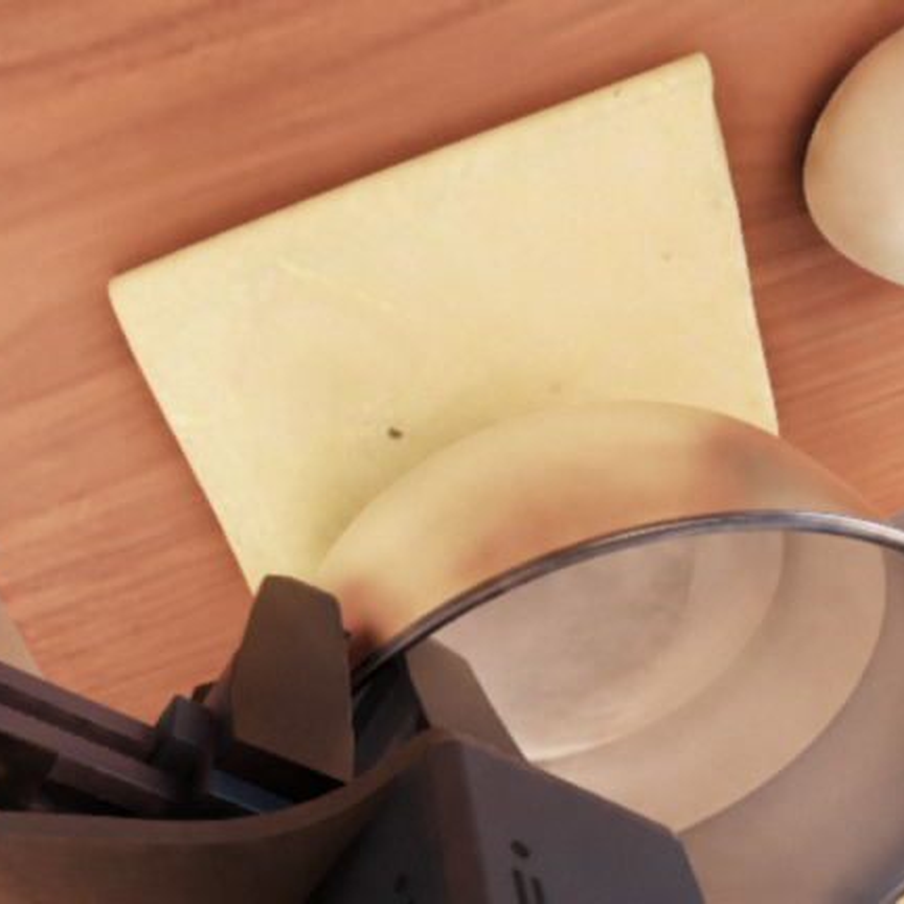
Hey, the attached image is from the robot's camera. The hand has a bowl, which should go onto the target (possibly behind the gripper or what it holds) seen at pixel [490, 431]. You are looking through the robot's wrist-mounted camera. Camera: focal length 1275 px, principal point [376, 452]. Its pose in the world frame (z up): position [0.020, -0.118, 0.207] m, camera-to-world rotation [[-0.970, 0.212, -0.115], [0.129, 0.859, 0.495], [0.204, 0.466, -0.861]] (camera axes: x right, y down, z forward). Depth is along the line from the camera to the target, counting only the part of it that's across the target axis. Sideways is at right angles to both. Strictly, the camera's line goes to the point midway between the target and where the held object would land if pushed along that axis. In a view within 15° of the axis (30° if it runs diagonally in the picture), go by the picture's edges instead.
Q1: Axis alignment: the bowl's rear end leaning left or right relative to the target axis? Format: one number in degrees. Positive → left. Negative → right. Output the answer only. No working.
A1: 6
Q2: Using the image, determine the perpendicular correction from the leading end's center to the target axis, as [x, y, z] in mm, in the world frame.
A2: [4.6, -26.1, 0.0]
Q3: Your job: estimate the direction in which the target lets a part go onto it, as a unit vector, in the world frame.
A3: [0.00, 0.00, -1.00]
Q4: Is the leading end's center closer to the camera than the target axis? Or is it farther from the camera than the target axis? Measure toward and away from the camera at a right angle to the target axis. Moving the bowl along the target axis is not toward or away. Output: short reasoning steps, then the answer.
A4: Leading end at [557, 602], target at [490, 431]
Gap along the axis ≈ 20.1 mm
Pushed straight on, it lands at [524, 543]
Its miss has a component of 113.7 px farther from the camera
Scale that way ≈ 4.38 px/mm
Offset = 113.7 / 4.38 = 26.0 mm
So: Farther
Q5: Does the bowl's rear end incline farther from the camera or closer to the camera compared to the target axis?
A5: Farther
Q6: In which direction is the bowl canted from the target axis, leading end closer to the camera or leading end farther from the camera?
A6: Closer
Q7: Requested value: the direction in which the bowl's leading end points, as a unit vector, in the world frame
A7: [-0.05, -0.14, -0.99]
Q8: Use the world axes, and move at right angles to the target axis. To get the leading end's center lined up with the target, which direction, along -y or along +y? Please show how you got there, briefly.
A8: Move right ≈ 5.3 mm, along [-0.93, -0.36, 0.00]
Move farther from the camera ≈ -26.0 mm, along [-0.36, 0.93, 0.00]
y: 5.3 × -0.36 + -26.0 × 0.93 = -26.1 mm
So: -y
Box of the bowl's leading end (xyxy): [321, 404, 787, 760]
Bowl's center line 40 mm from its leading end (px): [629, 777]
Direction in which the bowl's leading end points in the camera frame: [-0.17, -0.59, 0.79]
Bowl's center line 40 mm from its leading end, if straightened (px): [643, 750]
